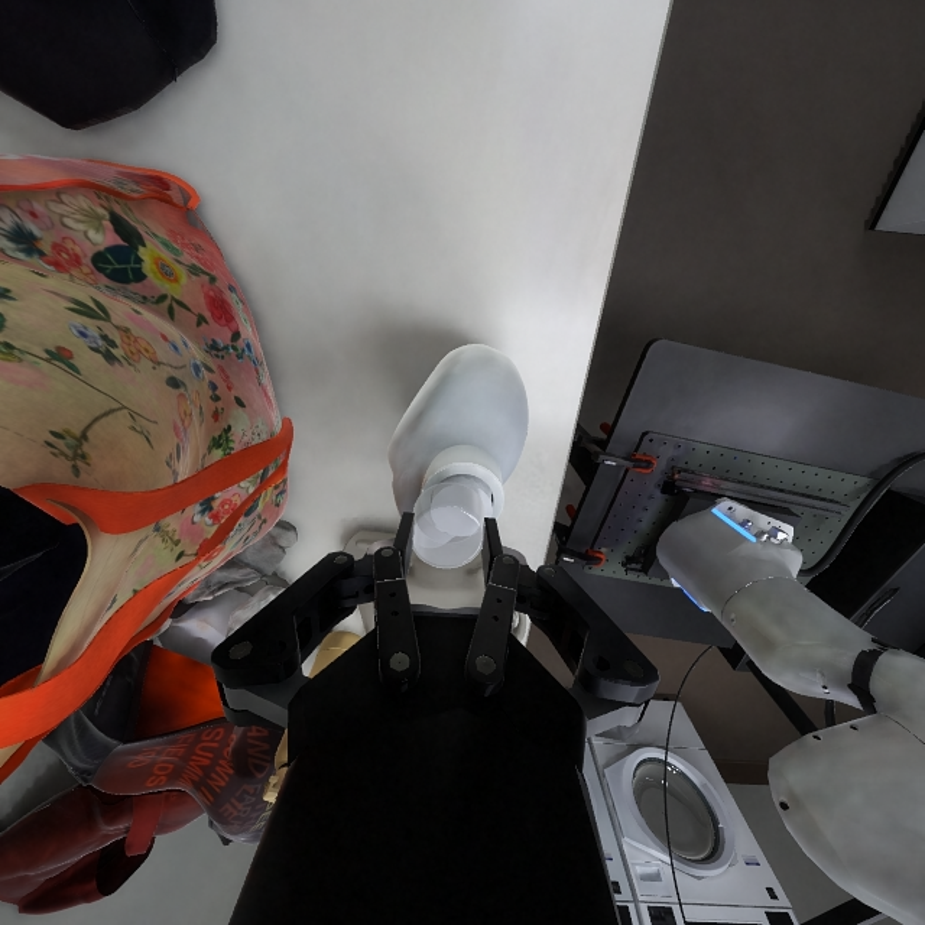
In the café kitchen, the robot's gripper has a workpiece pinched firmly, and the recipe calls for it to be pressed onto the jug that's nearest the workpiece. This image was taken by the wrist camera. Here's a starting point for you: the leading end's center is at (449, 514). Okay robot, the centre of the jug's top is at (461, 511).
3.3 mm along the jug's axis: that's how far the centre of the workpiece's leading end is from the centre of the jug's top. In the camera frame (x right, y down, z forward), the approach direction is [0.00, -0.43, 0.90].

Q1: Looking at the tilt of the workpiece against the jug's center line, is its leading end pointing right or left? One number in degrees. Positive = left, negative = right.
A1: 1
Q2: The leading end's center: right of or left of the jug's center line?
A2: Left
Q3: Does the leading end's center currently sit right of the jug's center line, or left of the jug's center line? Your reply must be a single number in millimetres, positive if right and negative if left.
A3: -7.8
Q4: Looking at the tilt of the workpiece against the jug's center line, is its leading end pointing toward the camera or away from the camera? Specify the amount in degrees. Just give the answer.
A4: 2° away
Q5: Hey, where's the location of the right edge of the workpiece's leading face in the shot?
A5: (485, 515)
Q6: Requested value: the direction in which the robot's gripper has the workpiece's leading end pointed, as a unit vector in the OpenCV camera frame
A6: [-0.01, -0.39, 0.92]
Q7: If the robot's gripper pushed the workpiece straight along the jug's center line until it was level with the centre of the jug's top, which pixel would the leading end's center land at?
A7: (449, 511)
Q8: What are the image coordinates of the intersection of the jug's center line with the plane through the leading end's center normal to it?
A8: (461, 514)
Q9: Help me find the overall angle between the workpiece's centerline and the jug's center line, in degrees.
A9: 3
